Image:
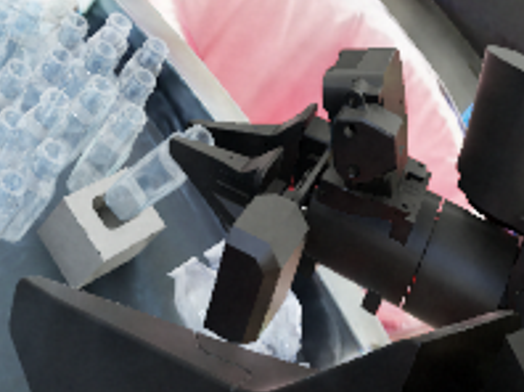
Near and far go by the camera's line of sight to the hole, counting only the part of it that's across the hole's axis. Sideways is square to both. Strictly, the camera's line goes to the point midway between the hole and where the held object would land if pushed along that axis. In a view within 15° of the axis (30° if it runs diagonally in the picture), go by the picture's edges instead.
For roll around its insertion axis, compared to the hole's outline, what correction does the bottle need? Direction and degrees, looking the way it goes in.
Clockwise 15°
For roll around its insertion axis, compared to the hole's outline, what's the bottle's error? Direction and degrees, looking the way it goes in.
Counterclockwise 15°
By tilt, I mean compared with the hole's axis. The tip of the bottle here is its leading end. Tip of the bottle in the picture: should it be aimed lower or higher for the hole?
lower
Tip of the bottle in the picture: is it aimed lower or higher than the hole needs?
higher
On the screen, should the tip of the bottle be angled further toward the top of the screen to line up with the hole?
No
